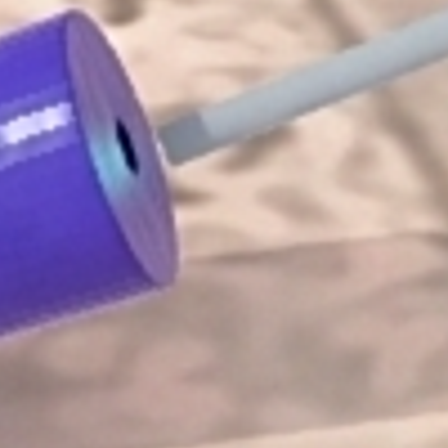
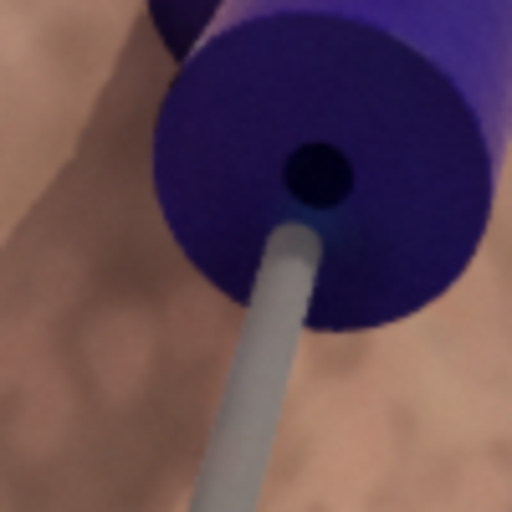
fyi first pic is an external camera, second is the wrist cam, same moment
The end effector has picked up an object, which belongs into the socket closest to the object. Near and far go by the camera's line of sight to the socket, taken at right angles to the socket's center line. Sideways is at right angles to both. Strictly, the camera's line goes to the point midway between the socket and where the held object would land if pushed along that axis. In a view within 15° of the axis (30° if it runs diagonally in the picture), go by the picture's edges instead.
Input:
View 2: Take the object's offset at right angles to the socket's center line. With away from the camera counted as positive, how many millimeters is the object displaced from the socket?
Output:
6.3 mm
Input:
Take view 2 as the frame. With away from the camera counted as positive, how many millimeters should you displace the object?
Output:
-6.3 mm
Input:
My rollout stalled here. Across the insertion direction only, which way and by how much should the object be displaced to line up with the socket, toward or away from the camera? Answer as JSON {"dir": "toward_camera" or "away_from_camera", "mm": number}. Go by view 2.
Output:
{"dir": "toward_camera", "mm": 6.3}
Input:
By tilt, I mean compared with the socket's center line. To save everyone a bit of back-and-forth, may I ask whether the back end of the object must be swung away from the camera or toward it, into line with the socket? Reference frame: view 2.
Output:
Toward
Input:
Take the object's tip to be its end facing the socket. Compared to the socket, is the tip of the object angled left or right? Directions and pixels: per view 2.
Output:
Left.
